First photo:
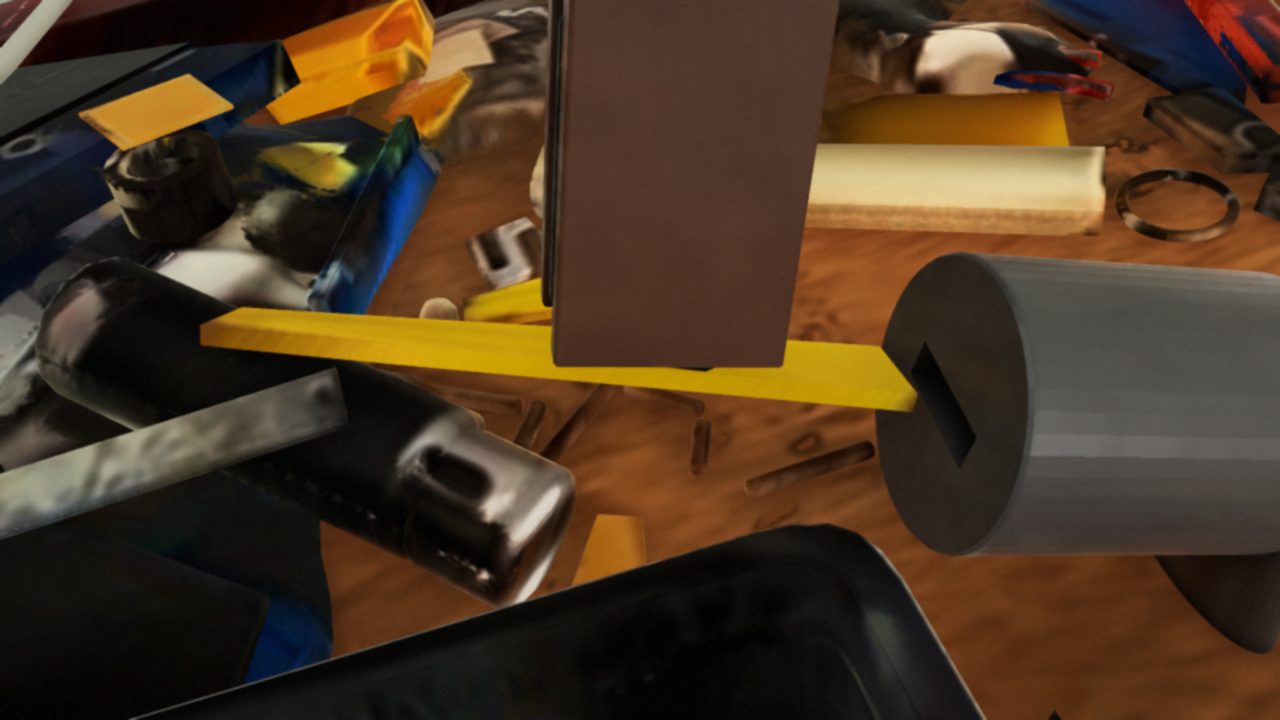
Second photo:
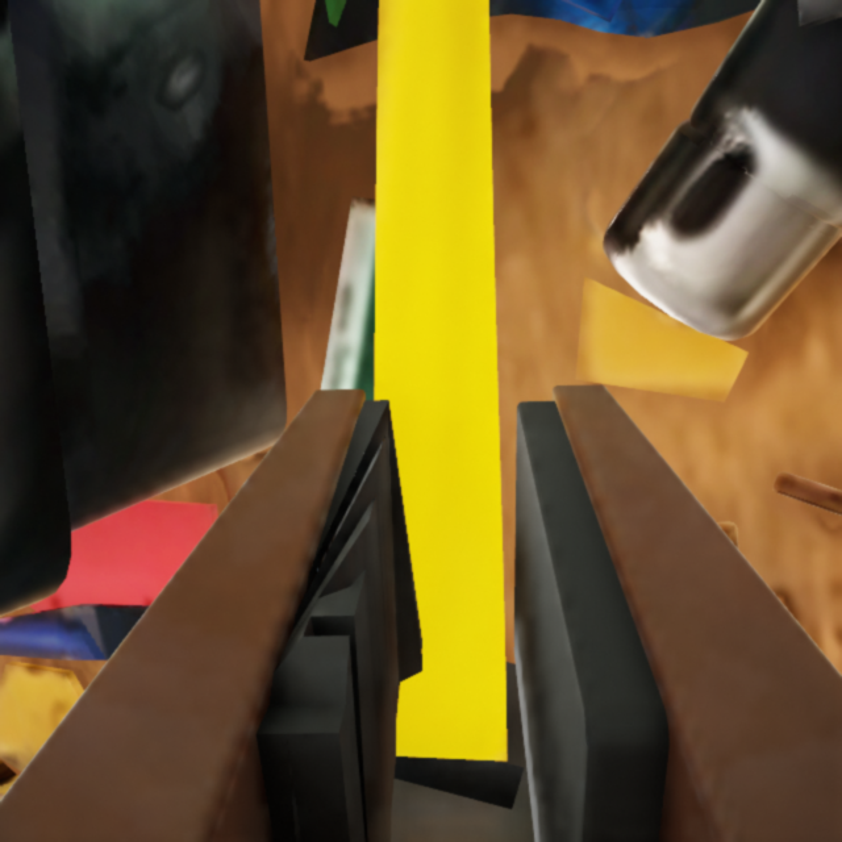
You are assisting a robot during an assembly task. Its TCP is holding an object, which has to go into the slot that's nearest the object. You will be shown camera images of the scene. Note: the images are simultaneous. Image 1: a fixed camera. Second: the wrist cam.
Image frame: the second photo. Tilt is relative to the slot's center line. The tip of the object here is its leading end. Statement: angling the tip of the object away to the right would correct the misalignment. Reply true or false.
true
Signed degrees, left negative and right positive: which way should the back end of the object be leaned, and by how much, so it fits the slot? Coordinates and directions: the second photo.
-5.0°
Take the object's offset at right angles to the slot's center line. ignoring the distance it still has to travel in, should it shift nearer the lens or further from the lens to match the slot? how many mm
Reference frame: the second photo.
further from the lens, 3 mm
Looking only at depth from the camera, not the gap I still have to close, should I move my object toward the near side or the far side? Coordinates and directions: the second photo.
Toward the far side.
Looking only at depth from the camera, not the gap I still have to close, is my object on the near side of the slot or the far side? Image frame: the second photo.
It's on the near side.
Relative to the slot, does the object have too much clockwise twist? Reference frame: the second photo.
No.
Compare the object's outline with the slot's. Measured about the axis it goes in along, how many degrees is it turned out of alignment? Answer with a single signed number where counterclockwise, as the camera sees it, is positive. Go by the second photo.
+17.6 degrees
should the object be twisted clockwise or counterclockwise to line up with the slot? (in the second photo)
clockwise
